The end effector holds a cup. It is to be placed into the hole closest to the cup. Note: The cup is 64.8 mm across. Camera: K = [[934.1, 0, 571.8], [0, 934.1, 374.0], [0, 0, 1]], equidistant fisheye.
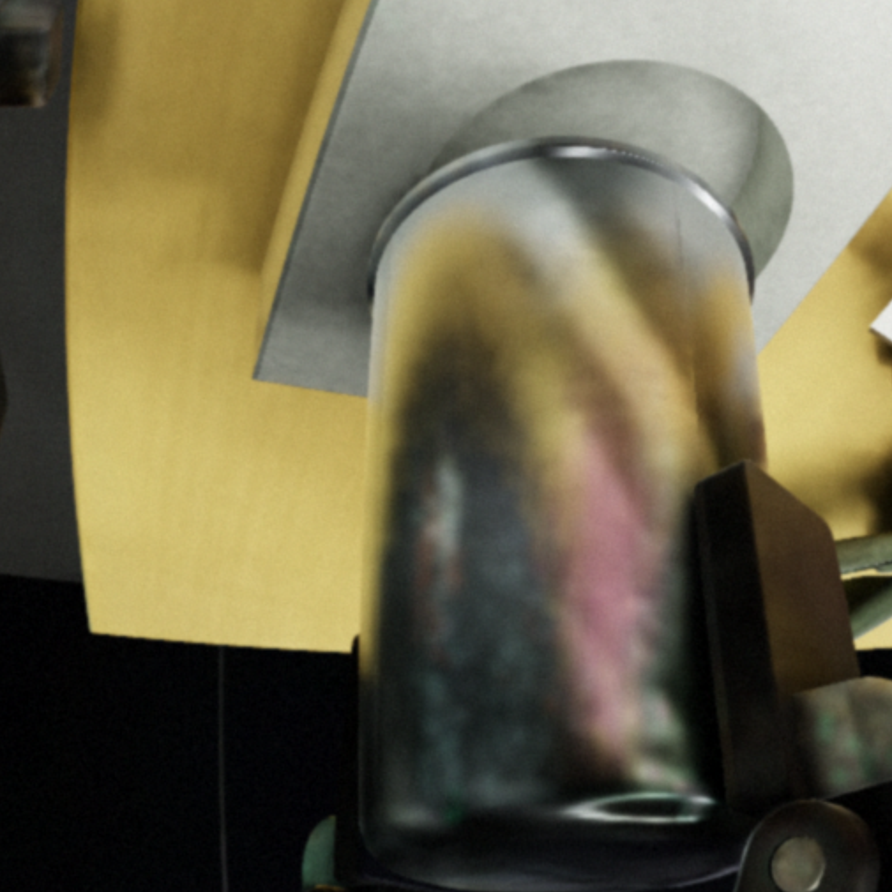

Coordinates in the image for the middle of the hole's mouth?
(607, 228)
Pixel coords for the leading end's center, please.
(561, 295)
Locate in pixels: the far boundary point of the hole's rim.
(634, 350)
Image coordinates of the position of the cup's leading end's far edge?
(594, 412)
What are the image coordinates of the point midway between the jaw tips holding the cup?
(572, 564)
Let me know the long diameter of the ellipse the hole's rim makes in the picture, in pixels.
390
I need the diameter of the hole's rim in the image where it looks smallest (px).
288
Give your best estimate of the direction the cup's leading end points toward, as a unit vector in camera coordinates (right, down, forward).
[-0.03, -0.76, 0.65]
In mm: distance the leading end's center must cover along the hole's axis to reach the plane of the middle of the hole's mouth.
14.6 mm
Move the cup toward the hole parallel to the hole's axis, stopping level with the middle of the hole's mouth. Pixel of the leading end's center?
(548, 238)
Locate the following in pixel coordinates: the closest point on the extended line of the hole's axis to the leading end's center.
(624, 285)
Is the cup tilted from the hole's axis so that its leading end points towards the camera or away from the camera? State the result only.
away
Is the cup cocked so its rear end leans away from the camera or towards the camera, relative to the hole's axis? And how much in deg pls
2° towards
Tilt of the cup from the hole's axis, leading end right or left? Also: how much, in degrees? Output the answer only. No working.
8° right
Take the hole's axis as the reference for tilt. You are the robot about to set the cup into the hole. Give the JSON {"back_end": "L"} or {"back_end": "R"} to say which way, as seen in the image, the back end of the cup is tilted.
{"back_end": "L"}
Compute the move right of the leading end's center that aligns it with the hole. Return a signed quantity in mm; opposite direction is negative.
10.7
